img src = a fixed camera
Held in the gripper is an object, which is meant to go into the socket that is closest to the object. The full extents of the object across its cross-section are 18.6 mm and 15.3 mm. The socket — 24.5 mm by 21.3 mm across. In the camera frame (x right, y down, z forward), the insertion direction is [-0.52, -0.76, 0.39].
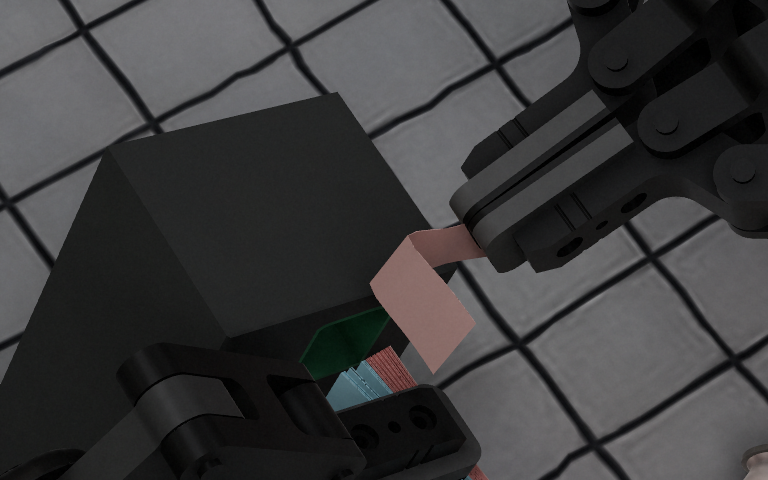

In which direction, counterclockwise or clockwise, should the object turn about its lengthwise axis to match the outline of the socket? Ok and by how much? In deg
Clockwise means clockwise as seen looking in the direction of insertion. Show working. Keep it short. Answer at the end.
Across its leading end, its midline runs from [327, 393] to [373, 366]
Matched to the socket, that would run from [327, 393] to [373, 366]
So it's rolled about 0°
Answer: 0°

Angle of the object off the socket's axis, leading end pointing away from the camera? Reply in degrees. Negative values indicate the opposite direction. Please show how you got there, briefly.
If it were straight, the object would be seen about 69° from end-on
It's seen about 76° from end-on
Its rear end leans 76 - 69 = 7° farther from the camera, so its leading end points closer to the camera
Answer: -7

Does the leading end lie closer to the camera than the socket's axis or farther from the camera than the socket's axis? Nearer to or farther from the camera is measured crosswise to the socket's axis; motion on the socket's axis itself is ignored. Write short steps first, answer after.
Leading end at [350, 379], socket at [340, 346]
Gap along the axis ≈ 10.3 mm
Pushed straight in, it lands at [327, 344]
Its miss has a component of 9.1 px closer to the camera
Scale that way ≈ 1.61 px/mm
Offset = 9.1 / 1.61 = 5.7 mm
Answer: Closer

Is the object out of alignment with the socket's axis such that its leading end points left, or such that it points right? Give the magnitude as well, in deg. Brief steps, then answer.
Leading end at [350, 379]
10 mm back along its center line: [380, 412]
If it were straight, that would be at [374, 415]
The difference has a component of 7.0 px right
At about 4.5 px/mm, that's 7.0 / 4.5 = 1.6 mm
Its rear end leans asin(1.6 / 10) = 9° that way, so its leading end points left
Answer: 9° left
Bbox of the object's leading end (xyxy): [314, 343, 388, 416]
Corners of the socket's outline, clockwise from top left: [322, 326], [396, 303], [357, 365], [285, 389]
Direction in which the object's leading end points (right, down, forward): [-0.66, -0.70, 0.27]
